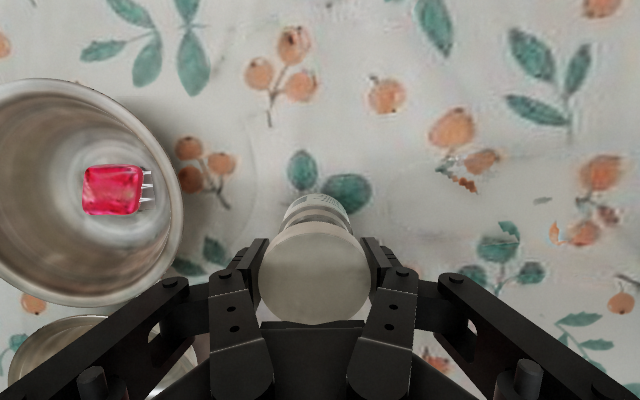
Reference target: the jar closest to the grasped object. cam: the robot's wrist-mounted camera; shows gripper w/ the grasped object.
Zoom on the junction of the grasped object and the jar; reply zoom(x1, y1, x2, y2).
zoom(210, 170, 380, 340)
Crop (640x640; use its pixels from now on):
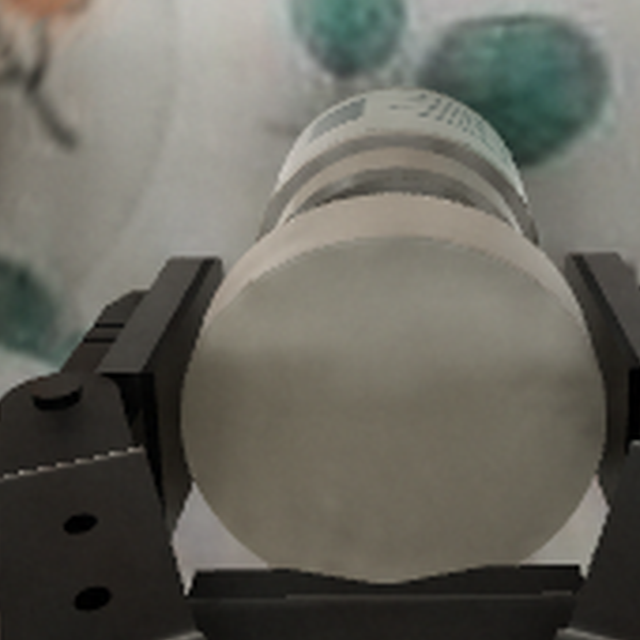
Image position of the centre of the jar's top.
[396, 298]
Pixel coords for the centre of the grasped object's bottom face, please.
[394, 374]
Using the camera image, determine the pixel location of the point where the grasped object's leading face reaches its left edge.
[198, 369]
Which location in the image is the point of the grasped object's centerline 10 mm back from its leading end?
[393, 419]
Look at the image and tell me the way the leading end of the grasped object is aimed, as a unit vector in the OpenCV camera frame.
[-0.01, -0.31, 0.95]
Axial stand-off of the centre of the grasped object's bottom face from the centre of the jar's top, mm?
28.4 mm
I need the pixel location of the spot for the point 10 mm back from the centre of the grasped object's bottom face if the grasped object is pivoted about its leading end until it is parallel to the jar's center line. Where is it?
[393, 413]
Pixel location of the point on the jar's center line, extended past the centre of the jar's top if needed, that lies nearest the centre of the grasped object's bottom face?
[394, 386]
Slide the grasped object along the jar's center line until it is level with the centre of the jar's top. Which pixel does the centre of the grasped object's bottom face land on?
[397, 288]
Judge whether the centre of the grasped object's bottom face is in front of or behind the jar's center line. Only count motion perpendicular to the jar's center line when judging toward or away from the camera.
in front
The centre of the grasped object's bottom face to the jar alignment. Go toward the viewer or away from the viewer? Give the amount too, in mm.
1.7 mm away
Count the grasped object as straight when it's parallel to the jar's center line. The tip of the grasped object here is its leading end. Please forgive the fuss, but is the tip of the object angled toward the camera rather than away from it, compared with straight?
Yes
